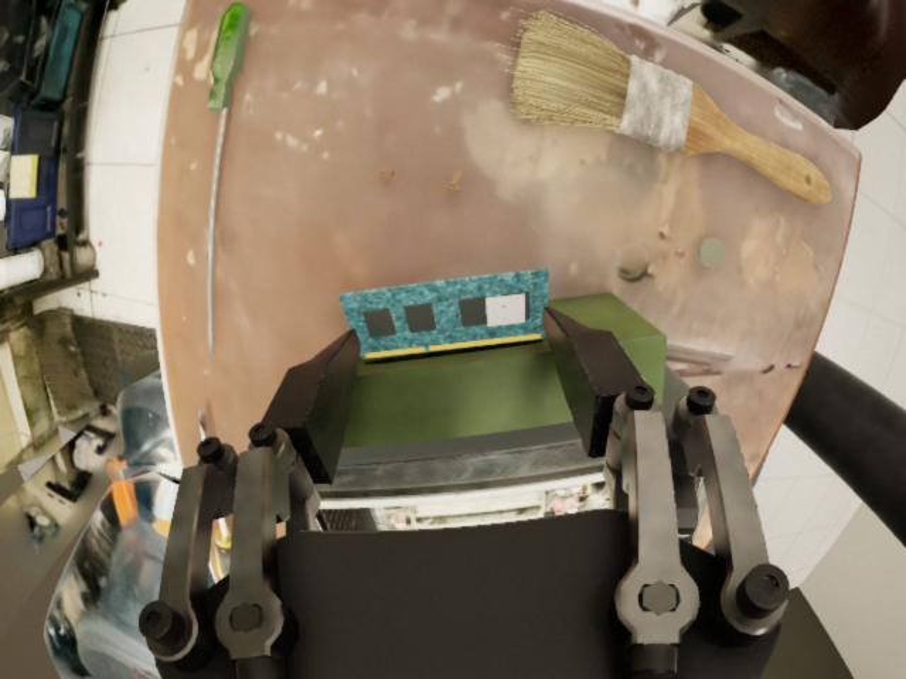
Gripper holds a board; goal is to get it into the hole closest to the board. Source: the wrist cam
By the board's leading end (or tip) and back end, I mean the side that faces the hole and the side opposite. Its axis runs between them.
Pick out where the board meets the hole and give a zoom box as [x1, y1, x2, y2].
[190, 150, 570, 530]
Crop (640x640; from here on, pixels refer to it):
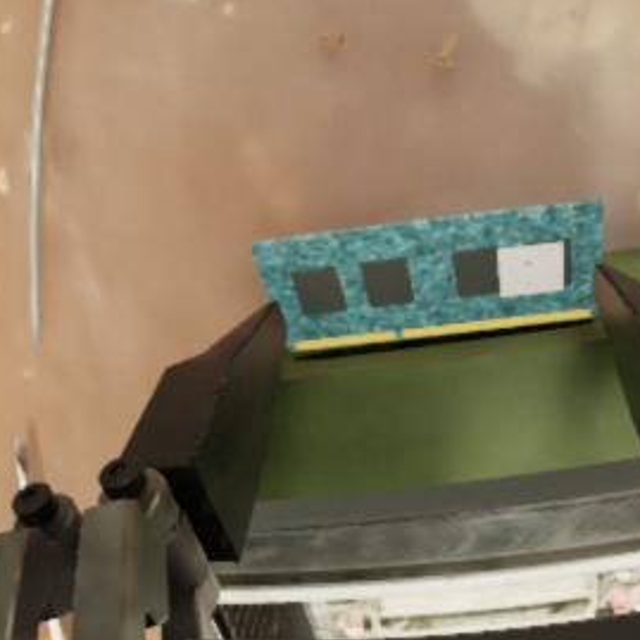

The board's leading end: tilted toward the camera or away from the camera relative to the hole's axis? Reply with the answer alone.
Away
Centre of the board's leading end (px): (442, 333)
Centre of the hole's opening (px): (447, 339)
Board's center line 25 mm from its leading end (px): (427, 241)
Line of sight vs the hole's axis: 67°
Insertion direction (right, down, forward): [0.14, 0.92, 0.36]
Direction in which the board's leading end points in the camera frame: [0.12, 0.71, 0.69]
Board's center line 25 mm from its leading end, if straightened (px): (424, 220)
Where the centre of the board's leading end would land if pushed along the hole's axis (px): (443, 340)
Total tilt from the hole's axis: 23°
